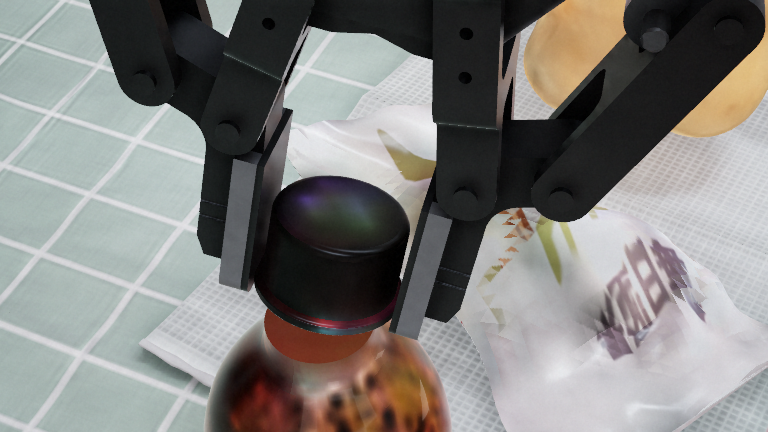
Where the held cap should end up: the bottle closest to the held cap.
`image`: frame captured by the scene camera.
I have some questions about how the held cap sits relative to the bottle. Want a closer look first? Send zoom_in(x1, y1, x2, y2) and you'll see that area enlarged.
zoom_in(160, 162, 430, 432)
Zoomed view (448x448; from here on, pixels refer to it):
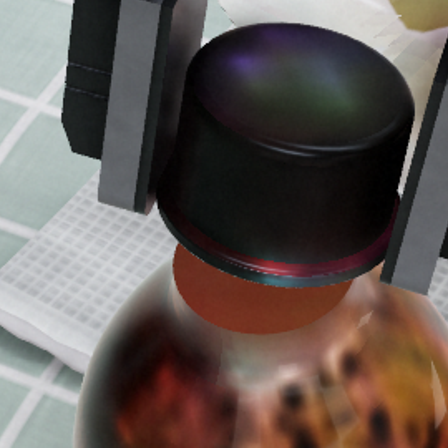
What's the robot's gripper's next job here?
Tilt the held cap's rear end 11.8 degrees left and 9.8 degrees toward the camera, pivoting on its leading end. Move the held cap 2.5 mm left and 4.6 mm away from the camera. Then slide it straight on.
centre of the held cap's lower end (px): [278, 207]
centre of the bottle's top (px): [264, 261]
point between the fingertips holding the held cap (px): [285, 174]
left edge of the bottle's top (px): [171, 268]
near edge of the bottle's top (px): [270, 335]
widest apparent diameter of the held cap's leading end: 247 px
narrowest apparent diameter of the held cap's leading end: 152 px
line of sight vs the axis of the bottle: 39.8 degrees
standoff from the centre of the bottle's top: 16.7 mm
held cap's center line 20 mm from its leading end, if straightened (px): [271, 105]
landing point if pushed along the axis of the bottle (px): [284, 285]
